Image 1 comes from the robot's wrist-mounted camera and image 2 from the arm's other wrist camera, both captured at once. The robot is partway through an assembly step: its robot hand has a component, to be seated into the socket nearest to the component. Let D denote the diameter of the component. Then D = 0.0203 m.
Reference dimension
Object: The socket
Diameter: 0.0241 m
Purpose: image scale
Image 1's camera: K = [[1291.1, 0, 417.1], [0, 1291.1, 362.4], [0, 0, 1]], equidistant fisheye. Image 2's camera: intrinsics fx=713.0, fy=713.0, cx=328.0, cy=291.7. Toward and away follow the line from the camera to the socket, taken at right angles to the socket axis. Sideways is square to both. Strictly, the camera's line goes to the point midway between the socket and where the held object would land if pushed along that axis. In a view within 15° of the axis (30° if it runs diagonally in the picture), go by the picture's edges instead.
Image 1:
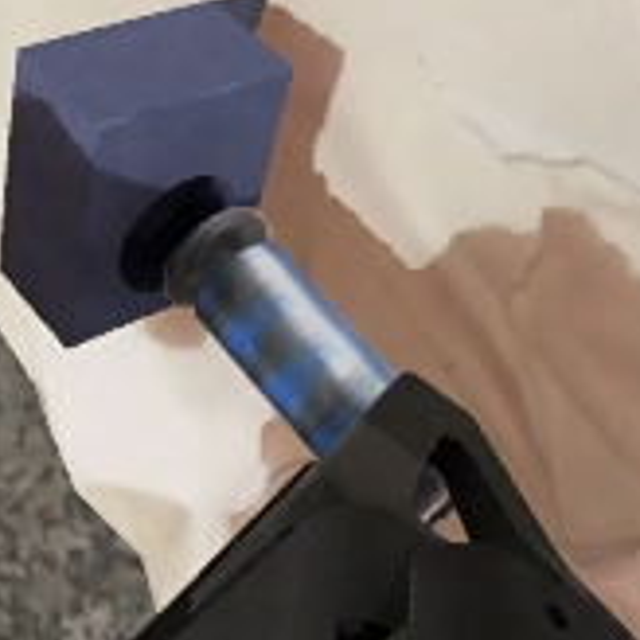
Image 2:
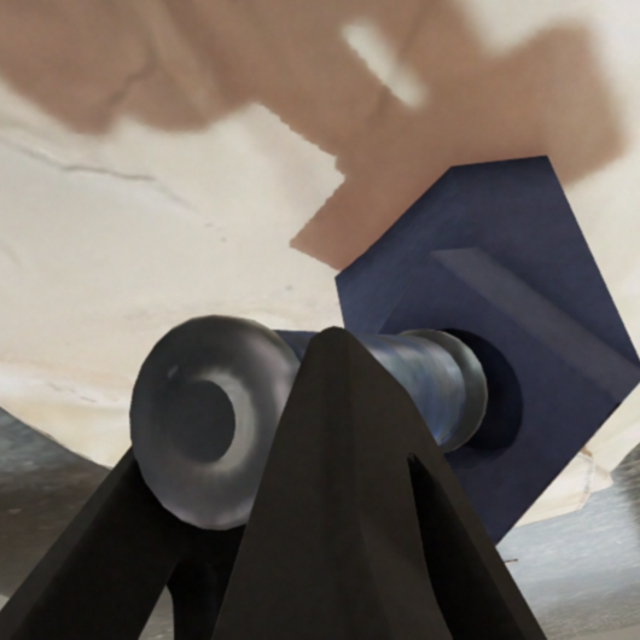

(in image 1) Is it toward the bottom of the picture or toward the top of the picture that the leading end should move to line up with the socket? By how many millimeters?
down, 2.0 mm
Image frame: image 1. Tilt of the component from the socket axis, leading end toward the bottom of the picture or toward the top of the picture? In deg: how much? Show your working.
Leading end at (208, 248)
50 mm back along its center line: (405, 472)
If it were straight, that would be at (411, 448)
The difference has a component of 21.0 px toward the bottom of the picture
At about 6.55 px/mm, that's 21.0 / 6.55 = 3.2 mm
Its tail end leans asin(3.2 / 50) = 4° that way, so its leading end points toward the top of the picture
=> up, 4 degrees
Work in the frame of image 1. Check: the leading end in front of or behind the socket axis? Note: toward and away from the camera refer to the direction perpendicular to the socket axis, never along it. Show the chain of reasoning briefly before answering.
Image 1: leading end at (208, 248), socket at (178, 235)
Image 2: leading end at (429, 391), socket at (452, 398)
Let g be the gap along the axis, d the offset away from image 1's camera, and s the offset downward in image 1
s ≈ -2.0 mm
In image 1 it looks 5.2 mm out along the axis: 0.83 g + 0.56 d = 5.2
In image 2 it looks -2.9 mm across the axis (down is positive): -0.88 d + 0.47 s = -2.9
Solving: g = 4.8 mm, d = 2.2 mm
=> behind
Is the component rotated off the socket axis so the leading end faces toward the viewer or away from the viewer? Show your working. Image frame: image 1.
If it were straight, the component would be seen about 58° from end-on
It's seen about 67° from end-on
Its tail end leans 67 - 58 = 9° away from the viewer, so its leading end points toward the viewer
=> toward
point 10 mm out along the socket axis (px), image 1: (214, 271)
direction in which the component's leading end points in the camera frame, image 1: [-0.66, -0.72, 0.23]
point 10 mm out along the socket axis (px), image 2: (427, 412)
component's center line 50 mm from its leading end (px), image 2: (252, 414)
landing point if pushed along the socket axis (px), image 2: (441, 385)
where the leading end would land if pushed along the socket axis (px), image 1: (191, 231)
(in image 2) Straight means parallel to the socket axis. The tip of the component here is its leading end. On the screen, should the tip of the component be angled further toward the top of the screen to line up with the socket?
Yes
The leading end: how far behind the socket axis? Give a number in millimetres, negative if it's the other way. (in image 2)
+0.8
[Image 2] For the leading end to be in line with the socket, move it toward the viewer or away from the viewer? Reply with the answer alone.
toward
